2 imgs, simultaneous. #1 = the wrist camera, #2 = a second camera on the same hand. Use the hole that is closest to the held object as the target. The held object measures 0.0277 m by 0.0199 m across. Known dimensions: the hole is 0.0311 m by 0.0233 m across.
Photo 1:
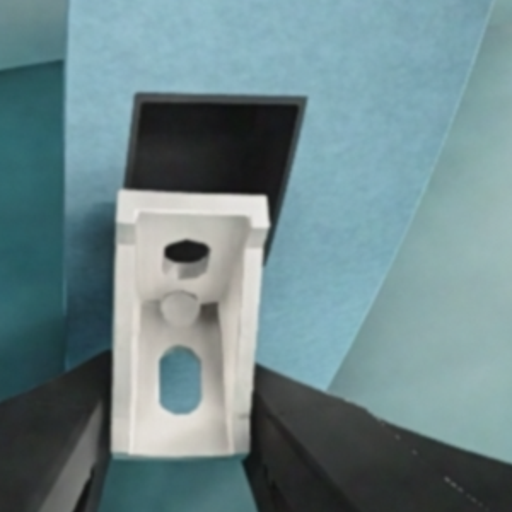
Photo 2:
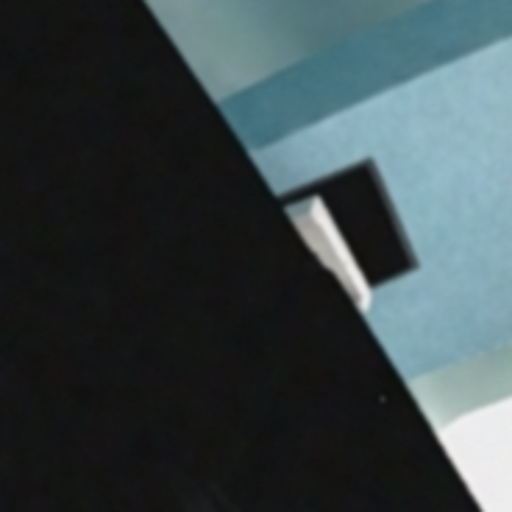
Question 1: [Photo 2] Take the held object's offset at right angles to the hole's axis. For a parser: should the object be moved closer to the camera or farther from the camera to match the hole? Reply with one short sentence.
It should be moved farther from the camera.
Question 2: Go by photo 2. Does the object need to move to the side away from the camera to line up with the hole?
Yes
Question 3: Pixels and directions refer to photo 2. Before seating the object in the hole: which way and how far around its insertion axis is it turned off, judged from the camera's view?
counterclockwise 4°
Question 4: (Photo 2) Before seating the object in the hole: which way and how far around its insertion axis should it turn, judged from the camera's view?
clockwise 4°
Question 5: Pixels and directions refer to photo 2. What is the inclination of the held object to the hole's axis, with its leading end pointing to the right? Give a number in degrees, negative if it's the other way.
14
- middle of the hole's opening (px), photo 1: (206, 192)
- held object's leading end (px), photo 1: (184, 250)
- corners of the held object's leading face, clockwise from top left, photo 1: (113, 189), (270, 194), (238, 294), (116, 291)
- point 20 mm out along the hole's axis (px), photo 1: (235, 297)
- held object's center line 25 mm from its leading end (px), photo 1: (186, 419)
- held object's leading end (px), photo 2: (268, 272)
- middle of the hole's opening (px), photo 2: (306, 254)
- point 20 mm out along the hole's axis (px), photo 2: (314, 333)
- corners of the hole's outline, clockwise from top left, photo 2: (192, 238), (364, 161), (413, 270), (256, 331)
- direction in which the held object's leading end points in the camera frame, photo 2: [0.33, -0.57, 0.75]
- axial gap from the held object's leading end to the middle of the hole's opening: 6.4 mm
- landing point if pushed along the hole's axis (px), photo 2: (268, 250)
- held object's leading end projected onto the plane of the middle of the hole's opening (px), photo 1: (177, 220)
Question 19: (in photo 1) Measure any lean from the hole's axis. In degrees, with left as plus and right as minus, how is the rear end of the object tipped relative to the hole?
+10°
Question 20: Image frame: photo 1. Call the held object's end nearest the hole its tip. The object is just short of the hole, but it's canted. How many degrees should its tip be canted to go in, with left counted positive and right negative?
+10°
